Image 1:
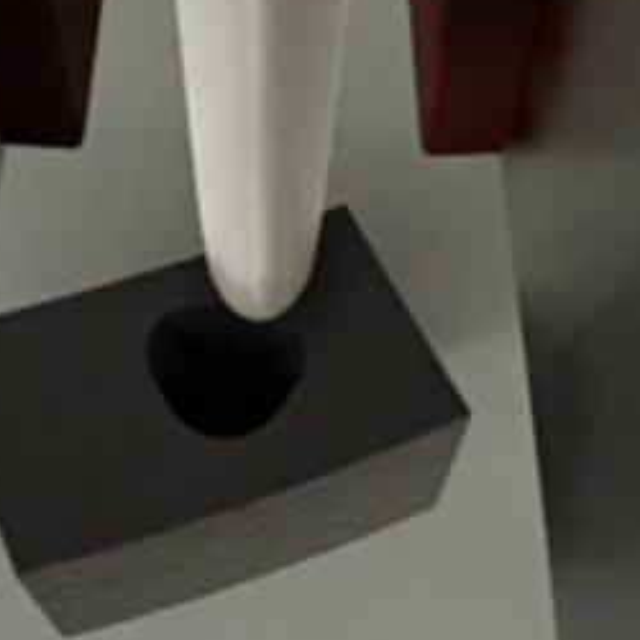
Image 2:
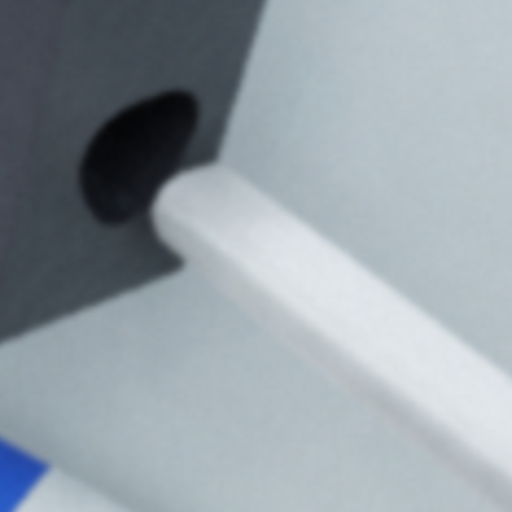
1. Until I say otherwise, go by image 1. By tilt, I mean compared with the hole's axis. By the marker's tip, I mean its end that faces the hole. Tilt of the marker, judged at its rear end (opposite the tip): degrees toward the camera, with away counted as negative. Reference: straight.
7°
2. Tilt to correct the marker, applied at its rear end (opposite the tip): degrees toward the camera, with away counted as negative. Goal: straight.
-7°
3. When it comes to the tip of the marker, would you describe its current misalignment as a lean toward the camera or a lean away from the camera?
Away
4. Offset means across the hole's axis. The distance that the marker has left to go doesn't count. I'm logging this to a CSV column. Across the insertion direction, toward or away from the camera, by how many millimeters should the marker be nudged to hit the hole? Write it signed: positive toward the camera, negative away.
12.1
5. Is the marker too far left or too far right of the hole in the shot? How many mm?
Right, 4.5 mm
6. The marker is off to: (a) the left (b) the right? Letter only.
b
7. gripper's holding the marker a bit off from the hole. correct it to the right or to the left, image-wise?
to the left
